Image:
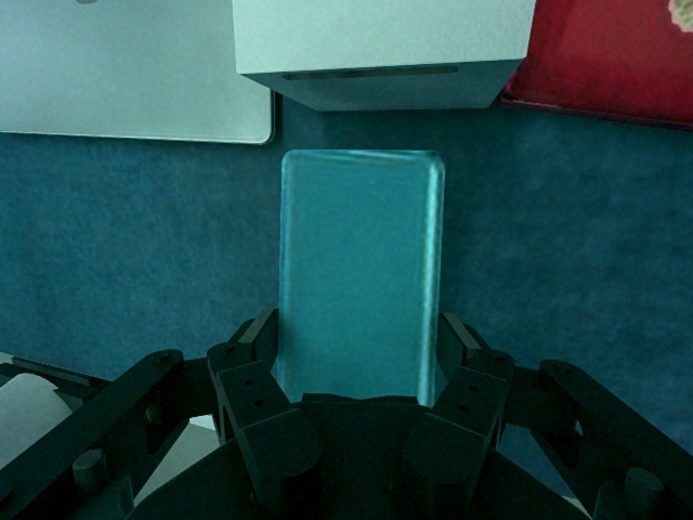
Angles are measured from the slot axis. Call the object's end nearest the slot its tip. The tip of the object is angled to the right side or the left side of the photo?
It is angled to the left side.
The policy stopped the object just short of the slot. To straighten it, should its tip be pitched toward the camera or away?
Its tip should be pitched toward the camera.
